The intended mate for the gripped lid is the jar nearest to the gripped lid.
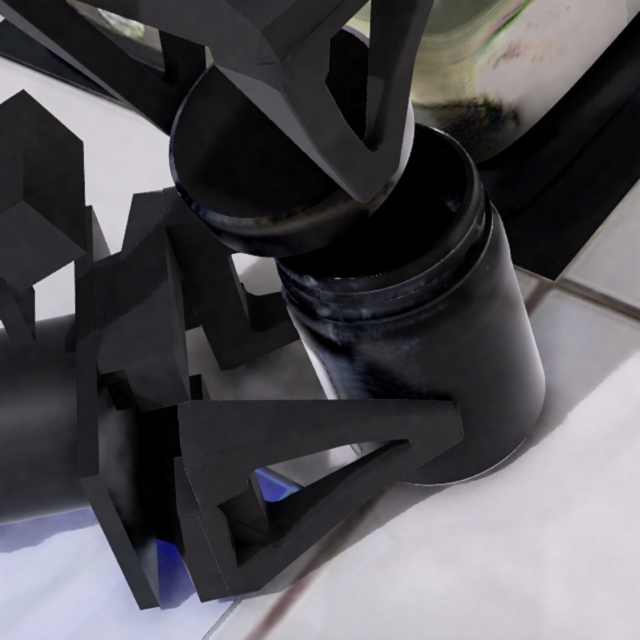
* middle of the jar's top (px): (368, 196)
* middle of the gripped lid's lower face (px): (302, 153)
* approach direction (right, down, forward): [0.27, 0.63, 0.73]
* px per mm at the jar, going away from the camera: 2.6
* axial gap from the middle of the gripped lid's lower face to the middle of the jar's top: 10.8 mm
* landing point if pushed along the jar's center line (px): (313, 180)
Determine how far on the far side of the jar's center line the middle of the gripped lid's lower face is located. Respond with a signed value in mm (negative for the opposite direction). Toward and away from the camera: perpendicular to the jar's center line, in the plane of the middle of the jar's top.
13.5
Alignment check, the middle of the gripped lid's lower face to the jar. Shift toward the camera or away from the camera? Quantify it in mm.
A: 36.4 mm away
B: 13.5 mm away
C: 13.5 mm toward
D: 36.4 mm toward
C
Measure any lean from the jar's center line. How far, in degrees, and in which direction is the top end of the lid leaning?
10° to the left
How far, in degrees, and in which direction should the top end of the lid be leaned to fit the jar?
10° to the right
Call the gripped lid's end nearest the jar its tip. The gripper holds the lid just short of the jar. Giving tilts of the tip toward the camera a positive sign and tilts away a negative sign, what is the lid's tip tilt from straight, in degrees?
-7°
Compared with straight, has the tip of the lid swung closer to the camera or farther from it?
farther
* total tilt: 12 degrees
